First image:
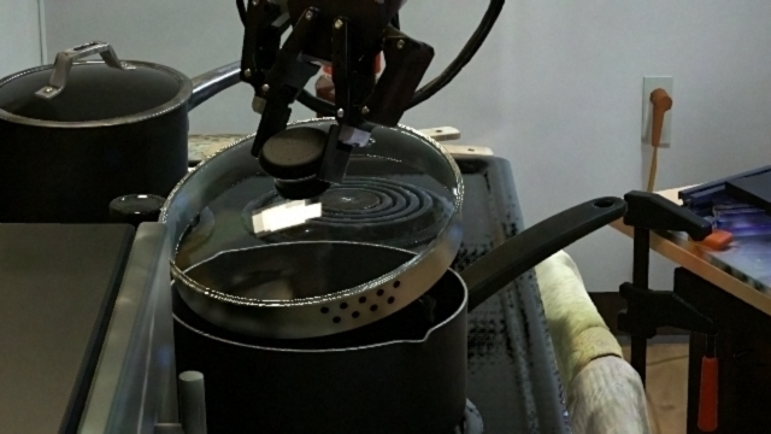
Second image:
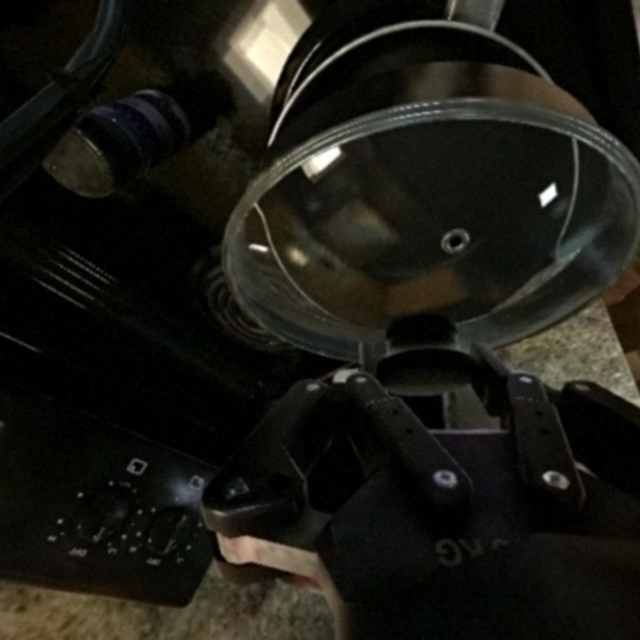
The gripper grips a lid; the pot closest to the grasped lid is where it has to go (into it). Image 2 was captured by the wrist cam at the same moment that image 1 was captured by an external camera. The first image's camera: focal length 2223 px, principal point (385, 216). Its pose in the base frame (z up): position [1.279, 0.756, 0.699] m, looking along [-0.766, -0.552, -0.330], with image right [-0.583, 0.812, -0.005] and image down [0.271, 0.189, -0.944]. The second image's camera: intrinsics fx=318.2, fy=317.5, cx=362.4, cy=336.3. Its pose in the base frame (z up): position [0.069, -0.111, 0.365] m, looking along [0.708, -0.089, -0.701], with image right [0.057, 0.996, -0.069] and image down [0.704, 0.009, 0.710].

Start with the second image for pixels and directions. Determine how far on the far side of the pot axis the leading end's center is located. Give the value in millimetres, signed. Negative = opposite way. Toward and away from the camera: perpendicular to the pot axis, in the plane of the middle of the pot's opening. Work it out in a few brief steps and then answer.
The second image: leading end at (413, 257), pot at (409, 229)
The first image: leading end at (317, 242), pot at (316, 293)
Let g be the gap along the axis, d the offset away from the second image's camera, and s the offset to the right in the second image
s ≈ 1.0 mm
In the second image it looks 16.4 mm out along the axis: 0.45 g + 0.89 d = 16.4
In the first image it looks 33.8 mm out along the axis: 0.93 g - 0.31 d - 0.19 s = 33.8
Solving: g = 36.5 mm, d = 0.0 mm
Answer: 0.0
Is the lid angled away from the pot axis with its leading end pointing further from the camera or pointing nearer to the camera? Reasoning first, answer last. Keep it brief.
If it were straight, the lid would be seen about 32° from end-on
It's seen about 51° from end-on
Its rear end leans 51 - 32 = 19° further from the camera, so its leading end points nearer to the camera
Answer: Nearer
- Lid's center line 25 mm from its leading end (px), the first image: (310, 212)
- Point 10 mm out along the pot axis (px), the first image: (316, 279)
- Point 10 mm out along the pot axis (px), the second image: (410, 236)
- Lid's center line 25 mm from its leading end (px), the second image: (416, 292)
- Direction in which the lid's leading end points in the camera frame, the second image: [0.00, -0.90, 0.43]
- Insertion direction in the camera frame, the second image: [0.07, -0.71, 0.70]
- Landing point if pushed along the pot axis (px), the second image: (411, 229)
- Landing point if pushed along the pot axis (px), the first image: (318, 293)
